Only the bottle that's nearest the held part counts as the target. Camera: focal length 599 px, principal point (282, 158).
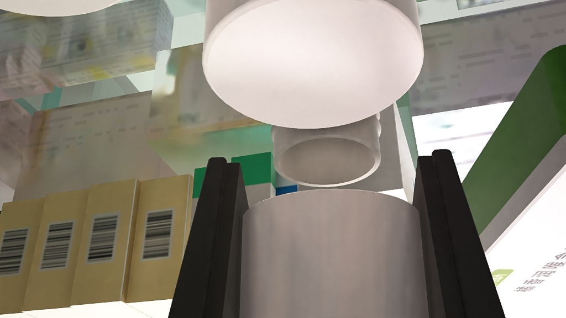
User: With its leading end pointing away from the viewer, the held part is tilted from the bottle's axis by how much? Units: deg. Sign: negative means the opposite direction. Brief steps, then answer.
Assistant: Leading end at (330, 220)
20 mm back along its center line: (332, 308)
If it were straight, that would be at (334, 306)
The difference has a component of 2.4 px away from the viewer
At about 1.3 px/mm, that's 2.4 / 1.3 = 1.8 mm
Its back end leans asin(1.8 / 20) = 5° that way, so its leading end points toward the viewer
Answer: -5

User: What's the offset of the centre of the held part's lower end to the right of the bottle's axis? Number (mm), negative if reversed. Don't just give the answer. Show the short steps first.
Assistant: Leading end at (330, 220), bottle at (326, 162)
Gap along the axis ≈ 15.3 mm
Pushed straight on, it lands at (327, 162)
Its miss has a component of 0.4 px to the right
Scale that way ≈ 4.13 px/mm
Offset = 0.4 / 4.13 = 0.1 mm
Answer: 0.1

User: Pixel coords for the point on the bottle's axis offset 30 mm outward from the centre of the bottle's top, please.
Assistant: (332, 282)

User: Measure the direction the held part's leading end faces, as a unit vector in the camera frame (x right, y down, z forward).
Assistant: [0.00, -0.91, 0.41]

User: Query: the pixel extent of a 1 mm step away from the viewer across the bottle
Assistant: 2.0
